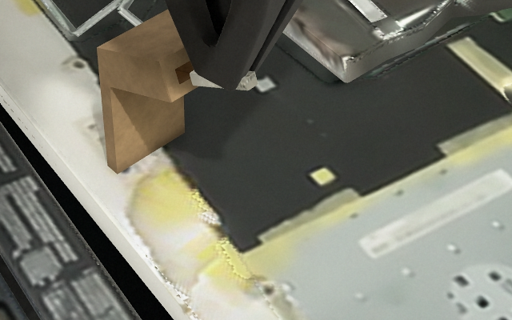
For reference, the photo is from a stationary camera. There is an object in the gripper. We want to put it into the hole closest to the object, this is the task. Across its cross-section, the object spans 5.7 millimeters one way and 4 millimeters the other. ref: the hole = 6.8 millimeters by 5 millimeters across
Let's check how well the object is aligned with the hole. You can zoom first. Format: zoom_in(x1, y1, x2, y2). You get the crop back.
zoom_in(130, 20, 250, 140)
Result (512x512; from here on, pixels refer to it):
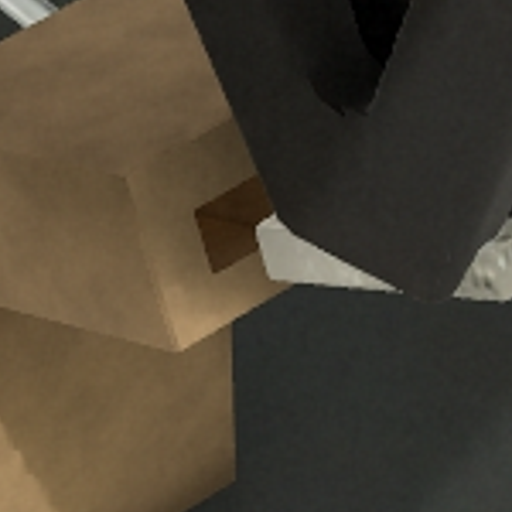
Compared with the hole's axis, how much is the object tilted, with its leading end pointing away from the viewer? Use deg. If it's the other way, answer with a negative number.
-8
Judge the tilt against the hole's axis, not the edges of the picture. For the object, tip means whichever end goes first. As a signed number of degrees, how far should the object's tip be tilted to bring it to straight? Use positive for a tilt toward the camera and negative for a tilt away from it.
-8°
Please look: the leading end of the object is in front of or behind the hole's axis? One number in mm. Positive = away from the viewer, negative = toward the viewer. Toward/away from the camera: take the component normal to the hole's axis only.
0
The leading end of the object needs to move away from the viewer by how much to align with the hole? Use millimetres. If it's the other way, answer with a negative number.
0
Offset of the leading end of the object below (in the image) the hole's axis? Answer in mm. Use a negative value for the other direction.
0
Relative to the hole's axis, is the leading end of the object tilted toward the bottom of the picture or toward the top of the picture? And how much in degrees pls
Down, 5 degrees
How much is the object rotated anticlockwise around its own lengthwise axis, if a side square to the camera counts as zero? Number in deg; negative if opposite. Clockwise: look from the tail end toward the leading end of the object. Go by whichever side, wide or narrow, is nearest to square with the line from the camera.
30
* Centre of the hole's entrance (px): (239, 222)
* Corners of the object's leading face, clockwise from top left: (250, 228), (304, 191), (319, 244), (265, 280)
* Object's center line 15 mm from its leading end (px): (448, 254)
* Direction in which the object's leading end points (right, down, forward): [-0.76, -0.12, 0.64]
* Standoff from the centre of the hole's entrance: 5 mm
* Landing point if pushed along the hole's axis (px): (241, 226)
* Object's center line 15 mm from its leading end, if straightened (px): (423, 267)
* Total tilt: 9 degrees
